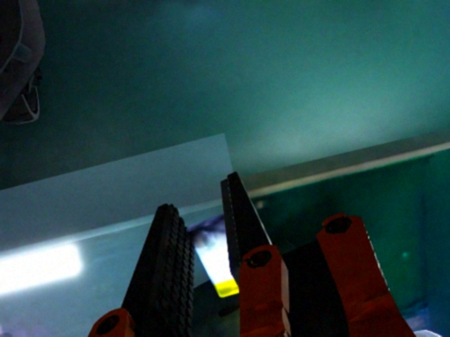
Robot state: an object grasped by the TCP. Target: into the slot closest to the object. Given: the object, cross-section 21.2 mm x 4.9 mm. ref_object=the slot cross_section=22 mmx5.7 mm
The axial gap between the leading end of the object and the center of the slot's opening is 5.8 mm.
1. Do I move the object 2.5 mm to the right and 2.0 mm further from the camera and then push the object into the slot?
Not yet. That move goes the wrong way. Swing the object's back end 3.7 deg nearer to the camera, pivoting on its leading end. Turn it 29.8 deg anticlockwise, as seen from its back end. Shift the object 2.5 mm to the left and 2.0 mm further from the camera. Then guide it straight in.
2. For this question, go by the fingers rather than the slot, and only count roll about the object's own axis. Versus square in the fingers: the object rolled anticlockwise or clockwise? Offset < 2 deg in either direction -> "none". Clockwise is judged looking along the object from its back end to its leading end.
clockwise
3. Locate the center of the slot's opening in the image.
(242, 302)
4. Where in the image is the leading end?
(243, 290)
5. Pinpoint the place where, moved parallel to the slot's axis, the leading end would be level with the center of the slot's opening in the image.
(249, 301)
